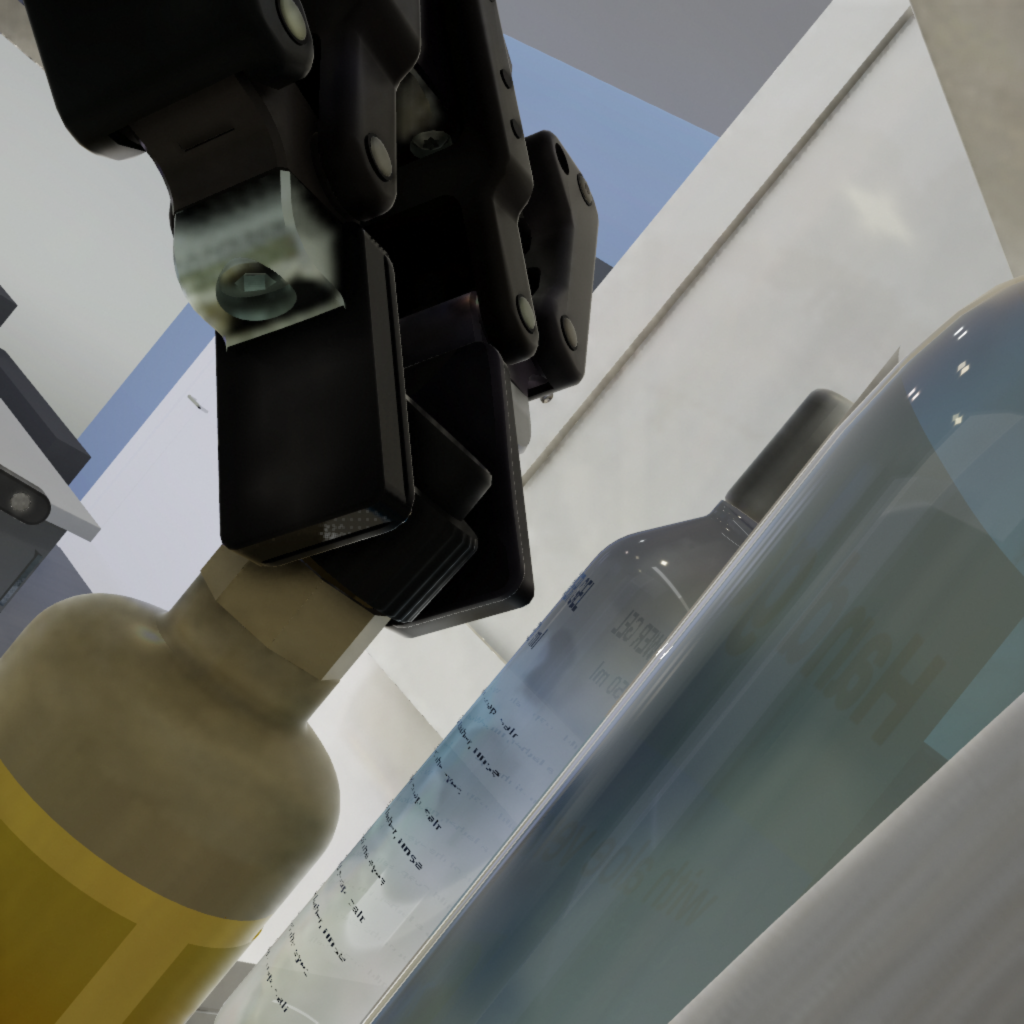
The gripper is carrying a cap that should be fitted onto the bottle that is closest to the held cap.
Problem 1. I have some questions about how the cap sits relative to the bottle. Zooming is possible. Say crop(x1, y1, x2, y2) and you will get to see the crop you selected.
crop(140, 380, 490, 730)
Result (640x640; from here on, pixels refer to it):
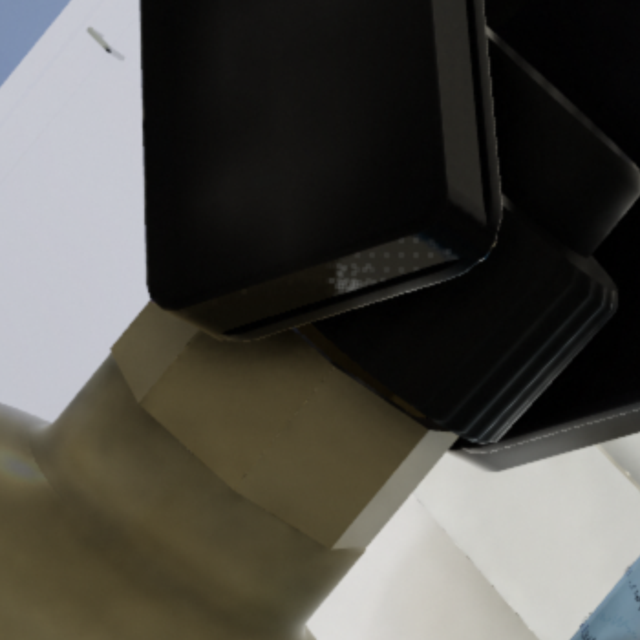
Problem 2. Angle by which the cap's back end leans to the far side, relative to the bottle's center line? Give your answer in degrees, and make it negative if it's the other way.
-1
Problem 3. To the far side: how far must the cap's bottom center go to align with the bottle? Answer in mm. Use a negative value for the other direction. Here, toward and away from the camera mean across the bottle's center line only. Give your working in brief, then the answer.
Bottom at [345, 310], bottle at [335, 334]
Gap along the axis ≈ 1.8 mm
Pushed straight on, it lands at [329, 330]
Its miss has a component of 1.1 px to the near side
Scale that way ≈ 2.14 px/mm
Offset = 1.1 / 2.14 = 0.5 mm
=> 0.5
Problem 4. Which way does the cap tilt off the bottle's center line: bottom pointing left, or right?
left
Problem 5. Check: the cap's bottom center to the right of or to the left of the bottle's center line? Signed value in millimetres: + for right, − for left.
-0.5
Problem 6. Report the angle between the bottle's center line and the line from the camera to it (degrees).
82
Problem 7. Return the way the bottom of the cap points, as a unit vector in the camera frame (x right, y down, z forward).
[-0.68, 0.73, 0.04]
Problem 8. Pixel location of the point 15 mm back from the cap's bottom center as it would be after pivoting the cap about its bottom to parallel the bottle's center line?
[485, 140]
